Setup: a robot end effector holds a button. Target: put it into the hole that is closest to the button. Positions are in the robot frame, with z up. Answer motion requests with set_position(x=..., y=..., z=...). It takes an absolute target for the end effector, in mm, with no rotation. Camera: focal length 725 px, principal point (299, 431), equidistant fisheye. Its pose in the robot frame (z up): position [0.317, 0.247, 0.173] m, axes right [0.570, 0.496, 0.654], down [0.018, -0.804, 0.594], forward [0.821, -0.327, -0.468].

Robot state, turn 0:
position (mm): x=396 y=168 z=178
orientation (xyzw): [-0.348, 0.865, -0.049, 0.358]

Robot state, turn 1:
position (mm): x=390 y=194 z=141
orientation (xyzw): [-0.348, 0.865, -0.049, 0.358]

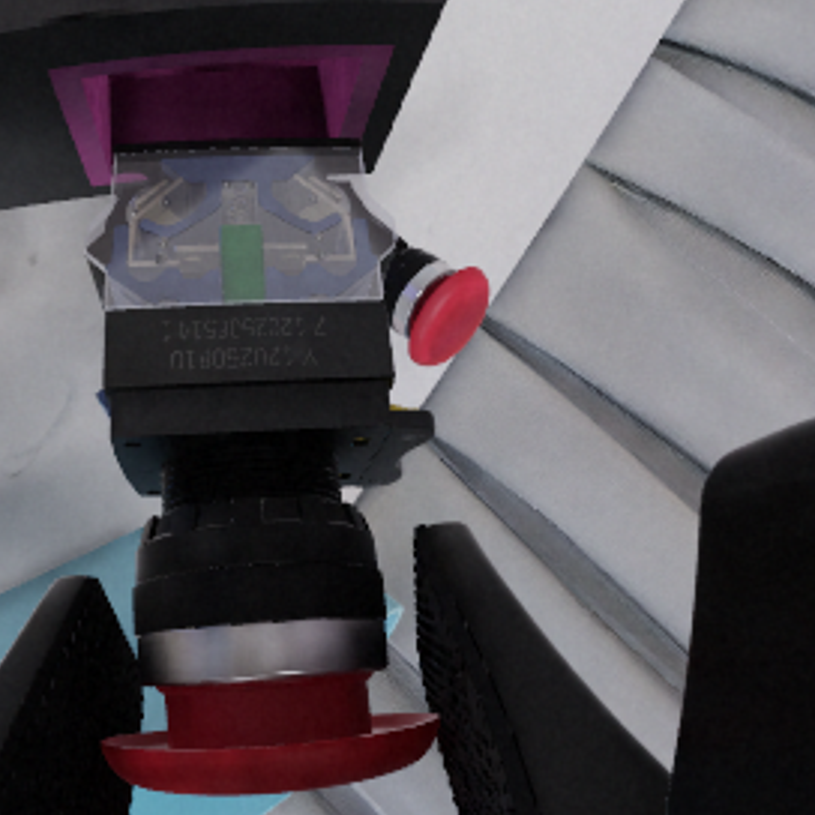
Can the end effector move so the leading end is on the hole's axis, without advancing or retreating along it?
set_position(x=390, y=193, z=140)
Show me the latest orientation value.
[-0.348, 0.865, -0.049, 0.358]
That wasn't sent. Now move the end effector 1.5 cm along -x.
set_position(x=375, y=194, z=141)
